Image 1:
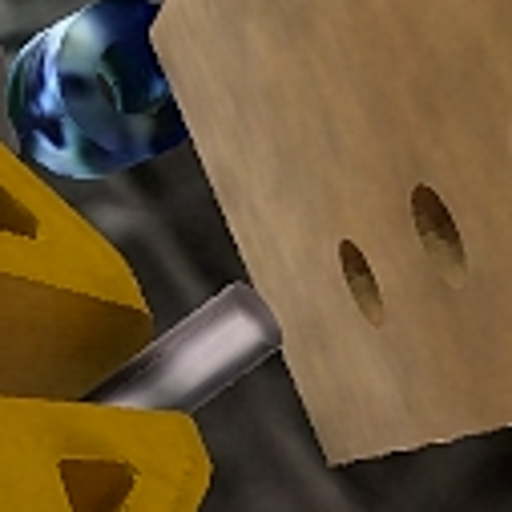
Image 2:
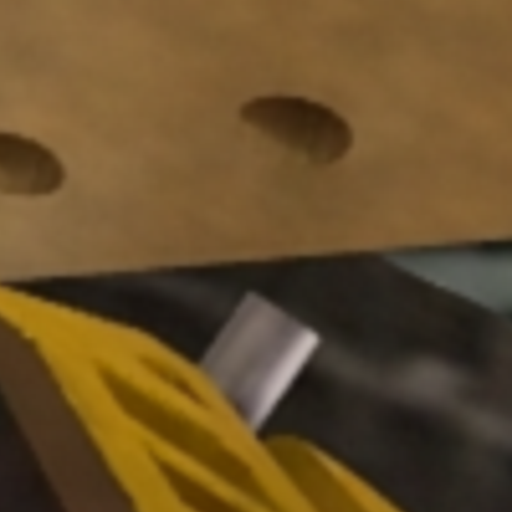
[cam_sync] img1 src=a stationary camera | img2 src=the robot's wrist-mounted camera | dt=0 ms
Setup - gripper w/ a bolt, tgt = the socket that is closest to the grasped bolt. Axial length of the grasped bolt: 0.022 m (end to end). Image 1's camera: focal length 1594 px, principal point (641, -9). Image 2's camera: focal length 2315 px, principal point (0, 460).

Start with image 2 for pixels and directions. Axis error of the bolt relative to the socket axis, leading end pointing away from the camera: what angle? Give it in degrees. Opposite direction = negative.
-27.6

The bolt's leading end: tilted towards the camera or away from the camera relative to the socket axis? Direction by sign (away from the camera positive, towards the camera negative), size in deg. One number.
-27.6

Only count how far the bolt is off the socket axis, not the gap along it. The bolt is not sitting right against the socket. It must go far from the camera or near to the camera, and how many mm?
Far from the camera, by 1.3 mm.

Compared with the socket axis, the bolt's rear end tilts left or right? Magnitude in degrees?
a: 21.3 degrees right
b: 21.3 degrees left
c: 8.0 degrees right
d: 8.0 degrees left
b

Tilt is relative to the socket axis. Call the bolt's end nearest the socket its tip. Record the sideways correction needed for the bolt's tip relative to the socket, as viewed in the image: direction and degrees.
Left, 21.3°

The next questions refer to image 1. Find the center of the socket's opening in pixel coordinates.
(438, 235)

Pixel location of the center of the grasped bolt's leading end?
(258, 314)

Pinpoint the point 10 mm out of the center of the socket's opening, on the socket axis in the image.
(306, 294)

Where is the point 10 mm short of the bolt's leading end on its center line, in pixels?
(132, 405)

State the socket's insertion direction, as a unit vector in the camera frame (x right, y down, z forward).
[0.81, -0.31, 0.49]

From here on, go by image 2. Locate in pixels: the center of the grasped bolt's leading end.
(284, 314)

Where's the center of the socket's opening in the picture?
(291, 132)

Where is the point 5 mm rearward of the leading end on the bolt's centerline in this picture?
(238, 382)

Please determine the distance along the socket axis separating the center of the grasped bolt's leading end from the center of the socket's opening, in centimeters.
1.40 cm

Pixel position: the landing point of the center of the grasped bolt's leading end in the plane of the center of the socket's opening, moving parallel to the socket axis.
(327, 127)

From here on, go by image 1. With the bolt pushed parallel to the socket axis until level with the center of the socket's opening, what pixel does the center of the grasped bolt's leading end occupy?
(449, 229)
